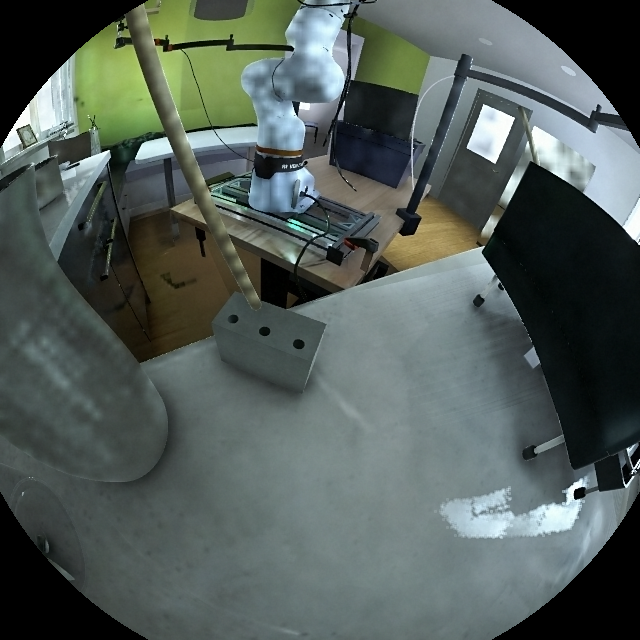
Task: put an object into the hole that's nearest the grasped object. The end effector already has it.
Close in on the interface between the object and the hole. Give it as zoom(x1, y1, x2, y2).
zoom(210, 270, 310, 370)
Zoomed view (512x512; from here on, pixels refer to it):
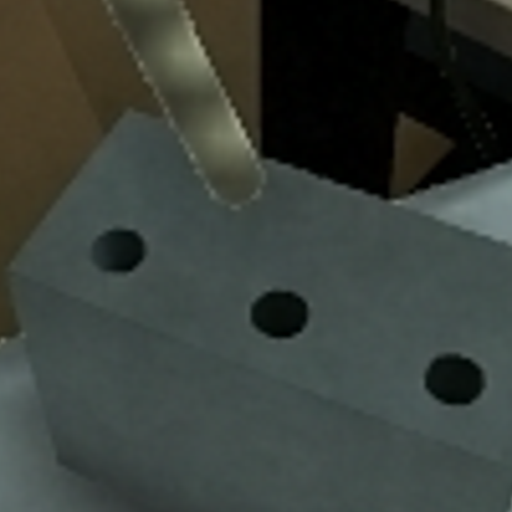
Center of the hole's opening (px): x=280, y=313
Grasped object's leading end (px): x=241, y=189
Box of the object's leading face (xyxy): [215, 167, 267, 212]
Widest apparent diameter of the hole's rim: 59 px
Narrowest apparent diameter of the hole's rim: 49 px
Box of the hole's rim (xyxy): [250, 289, 309, 338]
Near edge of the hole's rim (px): x=280, y=338
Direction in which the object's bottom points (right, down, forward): [0.12, 0.55, 0.83]
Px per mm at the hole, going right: 8.7
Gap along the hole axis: 20.3 mm
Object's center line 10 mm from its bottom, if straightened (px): x=240, y=120
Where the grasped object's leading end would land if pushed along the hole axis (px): x=244, y=307
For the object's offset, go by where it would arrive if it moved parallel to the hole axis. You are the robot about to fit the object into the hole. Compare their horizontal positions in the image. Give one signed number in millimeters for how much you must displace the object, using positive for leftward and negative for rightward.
-4.1 mm
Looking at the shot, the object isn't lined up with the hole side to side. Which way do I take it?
Right
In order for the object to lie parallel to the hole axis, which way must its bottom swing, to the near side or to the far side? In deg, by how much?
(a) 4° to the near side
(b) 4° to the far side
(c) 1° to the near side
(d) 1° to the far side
a
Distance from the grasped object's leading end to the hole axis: 4.2 mm
